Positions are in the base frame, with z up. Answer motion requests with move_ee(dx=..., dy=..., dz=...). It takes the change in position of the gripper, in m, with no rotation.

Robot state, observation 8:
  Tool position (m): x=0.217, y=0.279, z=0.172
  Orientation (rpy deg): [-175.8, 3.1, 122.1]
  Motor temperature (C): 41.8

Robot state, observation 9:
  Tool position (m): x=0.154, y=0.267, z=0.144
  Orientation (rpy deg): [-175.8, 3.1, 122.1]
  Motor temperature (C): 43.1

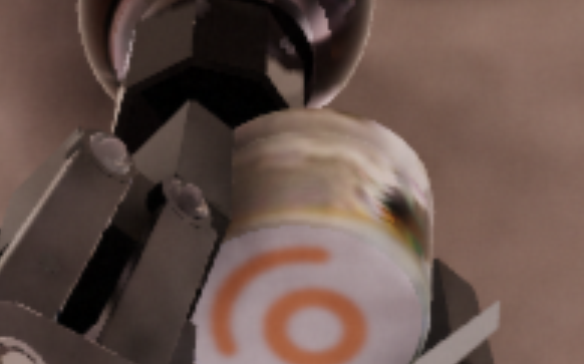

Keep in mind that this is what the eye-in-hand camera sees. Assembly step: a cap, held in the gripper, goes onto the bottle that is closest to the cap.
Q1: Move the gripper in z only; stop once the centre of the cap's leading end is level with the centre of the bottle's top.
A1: move_ee(dx=0.000, dy=0.000, dz=-0.013)
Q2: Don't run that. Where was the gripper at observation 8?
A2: x=0.217, y=0.279, z=0.172
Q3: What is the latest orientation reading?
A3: [-175.8, 3.1, 122.1]
